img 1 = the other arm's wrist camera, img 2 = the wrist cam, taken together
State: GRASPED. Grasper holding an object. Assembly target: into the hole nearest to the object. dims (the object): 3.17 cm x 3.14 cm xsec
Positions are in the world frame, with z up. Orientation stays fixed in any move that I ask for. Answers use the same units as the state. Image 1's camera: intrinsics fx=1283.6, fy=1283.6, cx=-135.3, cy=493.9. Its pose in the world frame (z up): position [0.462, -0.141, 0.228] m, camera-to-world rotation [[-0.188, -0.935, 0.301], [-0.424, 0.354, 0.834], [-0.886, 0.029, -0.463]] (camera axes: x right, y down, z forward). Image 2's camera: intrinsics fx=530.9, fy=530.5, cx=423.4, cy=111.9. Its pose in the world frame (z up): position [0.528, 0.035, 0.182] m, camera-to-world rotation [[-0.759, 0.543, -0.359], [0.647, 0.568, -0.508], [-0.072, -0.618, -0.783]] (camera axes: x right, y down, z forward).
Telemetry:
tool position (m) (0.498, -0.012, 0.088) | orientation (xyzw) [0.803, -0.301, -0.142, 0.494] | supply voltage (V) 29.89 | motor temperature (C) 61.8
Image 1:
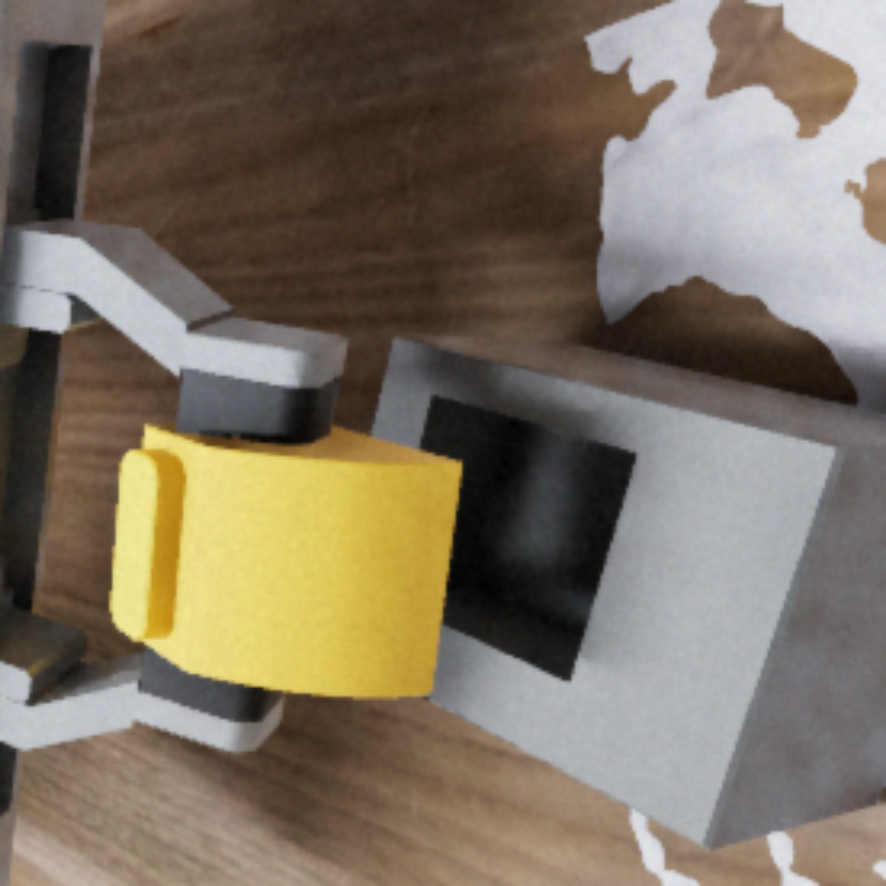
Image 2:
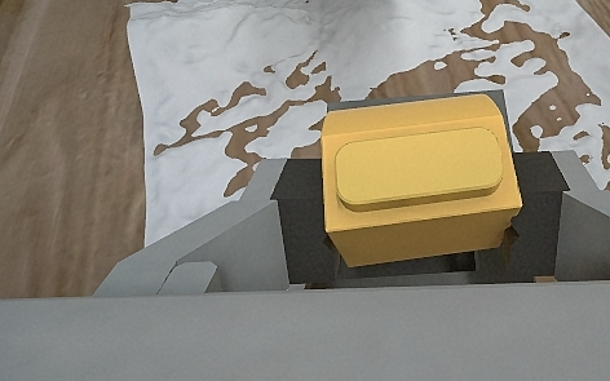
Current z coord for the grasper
0.088
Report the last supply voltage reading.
29.89 V
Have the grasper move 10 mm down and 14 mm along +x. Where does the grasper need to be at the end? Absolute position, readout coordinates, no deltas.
(0.512, -0.012, 0.078)
